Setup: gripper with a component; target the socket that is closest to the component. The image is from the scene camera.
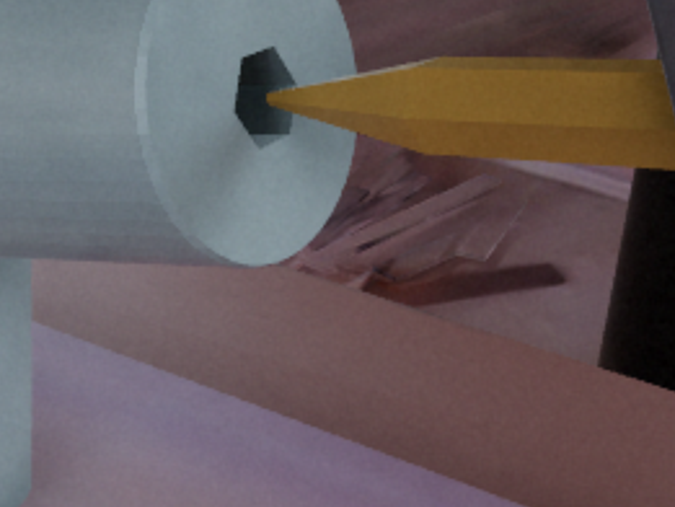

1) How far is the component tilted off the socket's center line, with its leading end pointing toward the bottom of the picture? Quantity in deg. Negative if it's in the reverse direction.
-2

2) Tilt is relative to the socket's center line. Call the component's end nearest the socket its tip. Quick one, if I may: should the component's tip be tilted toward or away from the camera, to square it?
Toward

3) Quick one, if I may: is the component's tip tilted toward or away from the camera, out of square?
Away
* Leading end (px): (271, 98)
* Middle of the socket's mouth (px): (266, 97)
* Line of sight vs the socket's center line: 54°
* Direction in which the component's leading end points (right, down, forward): [-0.88, -0.05, 0.47]

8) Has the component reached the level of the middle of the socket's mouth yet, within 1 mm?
Yes
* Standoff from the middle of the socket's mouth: 0.4 mm
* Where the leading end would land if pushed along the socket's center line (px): (266, 98)
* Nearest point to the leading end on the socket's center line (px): (271, 97)
